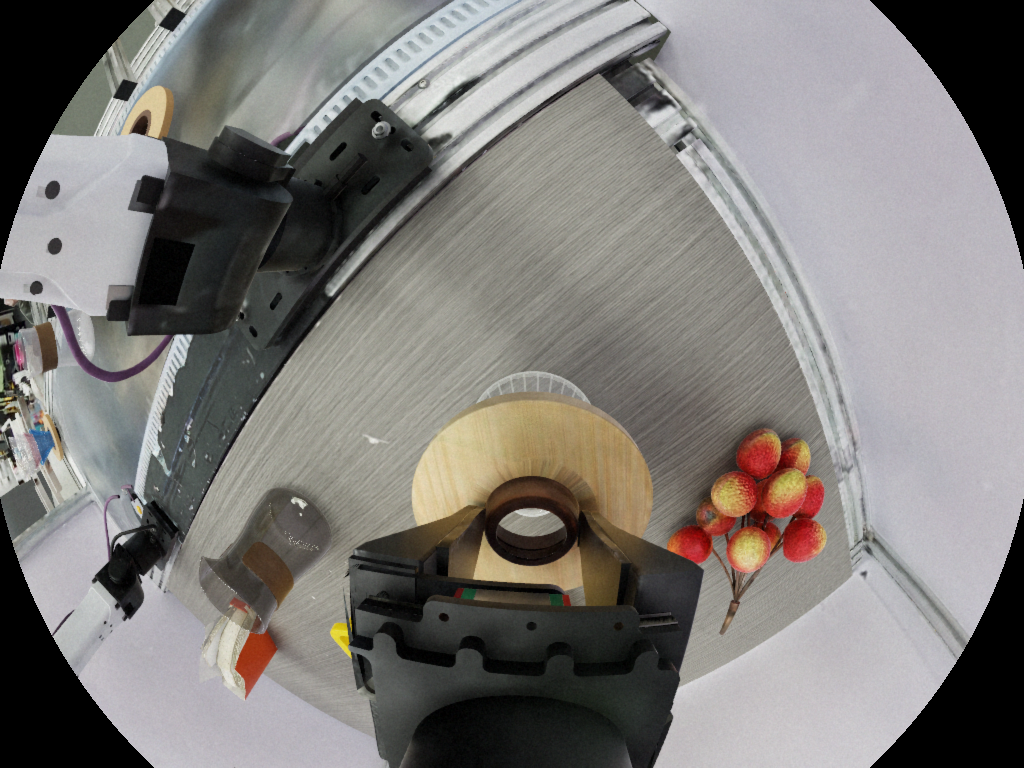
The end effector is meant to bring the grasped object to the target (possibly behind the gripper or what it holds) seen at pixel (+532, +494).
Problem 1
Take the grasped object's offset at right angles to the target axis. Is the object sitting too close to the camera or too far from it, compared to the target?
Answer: Too close
